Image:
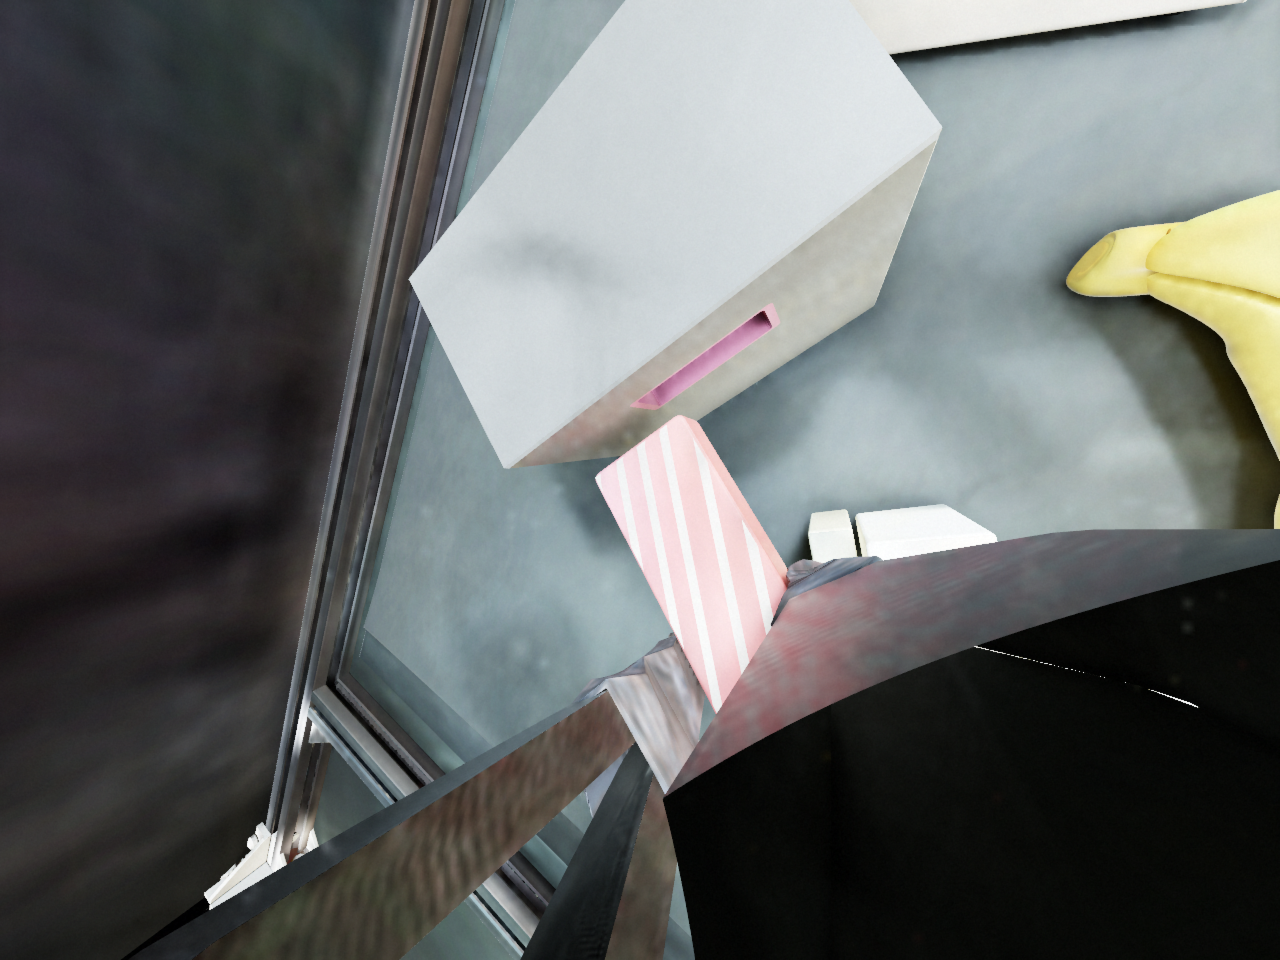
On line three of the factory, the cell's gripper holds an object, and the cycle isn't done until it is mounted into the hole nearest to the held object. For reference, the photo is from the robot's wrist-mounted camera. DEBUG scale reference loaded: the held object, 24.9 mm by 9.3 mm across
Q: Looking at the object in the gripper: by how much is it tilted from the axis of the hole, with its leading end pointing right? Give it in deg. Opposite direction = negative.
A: -1

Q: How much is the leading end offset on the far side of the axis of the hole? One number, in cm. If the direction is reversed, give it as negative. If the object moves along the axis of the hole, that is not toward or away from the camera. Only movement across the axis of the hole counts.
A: 0.43

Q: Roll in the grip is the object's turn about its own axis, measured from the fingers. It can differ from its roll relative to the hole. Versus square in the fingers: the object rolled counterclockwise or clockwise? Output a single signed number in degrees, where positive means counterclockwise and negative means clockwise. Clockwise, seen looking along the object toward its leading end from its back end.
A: -1

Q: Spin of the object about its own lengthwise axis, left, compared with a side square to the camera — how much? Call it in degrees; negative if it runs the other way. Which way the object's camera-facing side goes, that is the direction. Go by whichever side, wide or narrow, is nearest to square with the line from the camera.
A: 21

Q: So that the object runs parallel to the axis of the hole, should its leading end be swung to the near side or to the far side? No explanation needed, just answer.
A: Near side
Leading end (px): (643, 447)
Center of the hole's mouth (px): (704, 364)
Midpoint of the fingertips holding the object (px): (747, 615)
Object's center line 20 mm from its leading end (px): (687, 526)
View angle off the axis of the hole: 74°
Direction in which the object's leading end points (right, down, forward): [-0.47, -0.85, 0.23]
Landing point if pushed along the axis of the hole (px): (627, 418)
